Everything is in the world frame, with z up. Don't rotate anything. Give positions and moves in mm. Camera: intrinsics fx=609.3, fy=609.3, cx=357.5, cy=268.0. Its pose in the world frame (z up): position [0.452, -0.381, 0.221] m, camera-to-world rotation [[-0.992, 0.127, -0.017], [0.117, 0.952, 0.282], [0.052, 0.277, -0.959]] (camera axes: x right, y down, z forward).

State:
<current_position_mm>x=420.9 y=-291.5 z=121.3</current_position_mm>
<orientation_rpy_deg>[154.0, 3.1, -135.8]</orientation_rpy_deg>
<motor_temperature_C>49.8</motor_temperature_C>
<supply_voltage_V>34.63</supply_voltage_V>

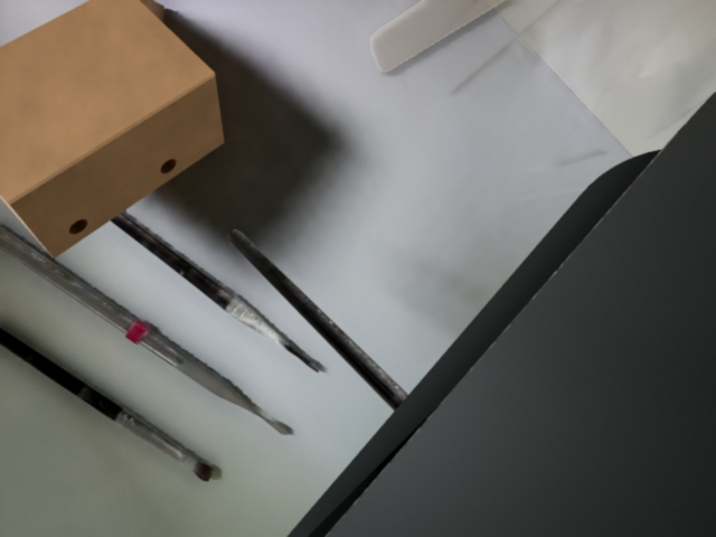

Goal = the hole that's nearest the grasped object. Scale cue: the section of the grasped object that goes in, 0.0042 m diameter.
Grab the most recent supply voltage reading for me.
34.63 V
